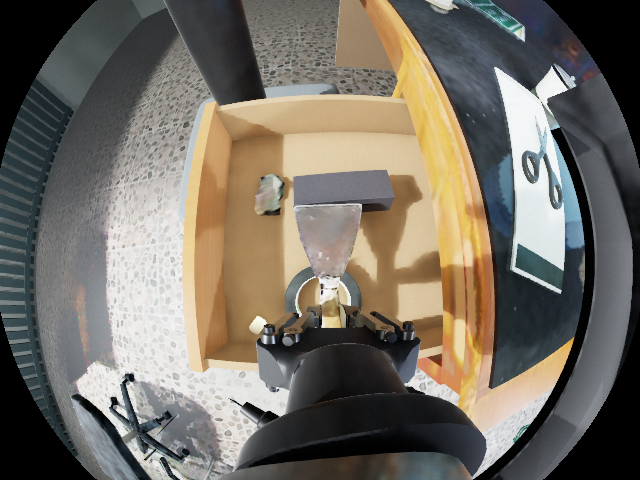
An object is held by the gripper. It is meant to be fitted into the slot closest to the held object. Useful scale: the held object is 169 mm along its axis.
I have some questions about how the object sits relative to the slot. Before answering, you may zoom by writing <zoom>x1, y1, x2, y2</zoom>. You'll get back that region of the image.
<zoom>240, 100, 460, 320</zoom>
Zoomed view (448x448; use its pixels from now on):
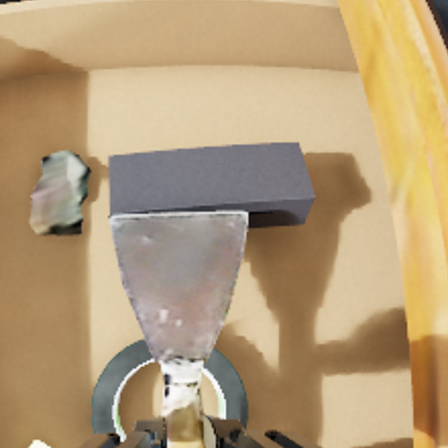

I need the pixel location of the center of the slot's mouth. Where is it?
[208, 215]

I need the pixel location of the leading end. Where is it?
[178, 212]

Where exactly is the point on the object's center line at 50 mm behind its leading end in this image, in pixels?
[181, 307]

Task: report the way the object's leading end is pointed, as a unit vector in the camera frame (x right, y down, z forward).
[-0.03, -0.99, 0.15]

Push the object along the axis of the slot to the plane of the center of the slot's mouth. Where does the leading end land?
[176, 195]

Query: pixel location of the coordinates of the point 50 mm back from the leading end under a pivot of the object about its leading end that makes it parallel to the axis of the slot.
[187, 300]

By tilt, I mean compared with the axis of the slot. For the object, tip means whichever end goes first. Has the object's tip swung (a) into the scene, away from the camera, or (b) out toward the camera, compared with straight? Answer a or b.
b

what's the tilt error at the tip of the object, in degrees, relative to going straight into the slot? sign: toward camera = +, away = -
+15°

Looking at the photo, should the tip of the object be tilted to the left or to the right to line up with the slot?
To the left.

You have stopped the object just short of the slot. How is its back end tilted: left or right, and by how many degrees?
Left, 4°

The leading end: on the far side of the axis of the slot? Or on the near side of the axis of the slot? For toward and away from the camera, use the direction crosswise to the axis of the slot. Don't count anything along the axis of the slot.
near side
